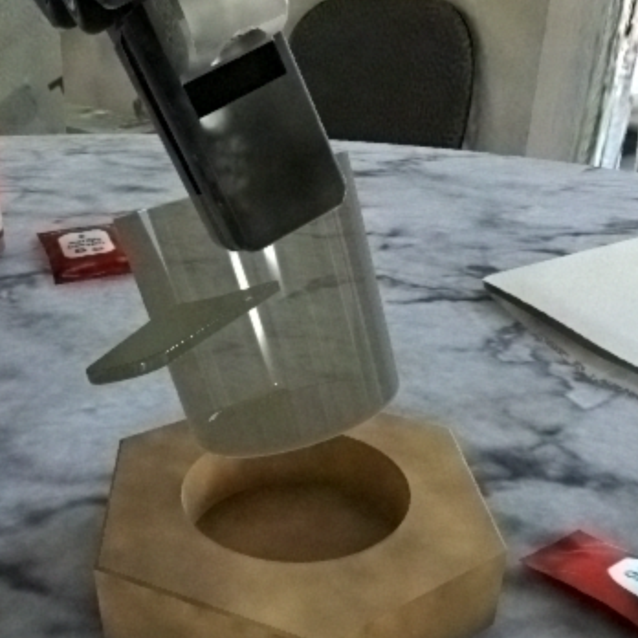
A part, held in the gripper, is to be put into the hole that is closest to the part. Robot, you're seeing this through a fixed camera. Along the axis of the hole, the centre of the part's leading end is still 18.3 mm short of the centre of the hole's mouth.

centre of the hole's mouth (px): (296, 487)
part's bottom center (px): (298, 416)
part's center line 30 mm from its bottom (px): (257, 275)
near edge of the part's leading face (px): (291, 454)
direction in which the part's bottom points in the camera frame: [0.27, 0.91, 0.32]
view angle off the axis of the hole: 55°
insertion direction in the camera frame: [-0.02, 0.86, 0.52]
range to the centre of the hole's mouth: 17.5 cm
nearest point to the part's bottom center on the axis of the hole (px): (297, 415)
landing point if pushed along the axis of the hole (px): (297, 488)

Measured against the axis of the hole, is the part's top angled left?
yes

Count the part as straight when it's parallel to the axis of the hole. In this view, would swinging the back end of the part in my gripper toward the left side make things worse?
Yes

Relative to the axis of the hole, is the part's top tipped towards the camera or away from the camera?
away
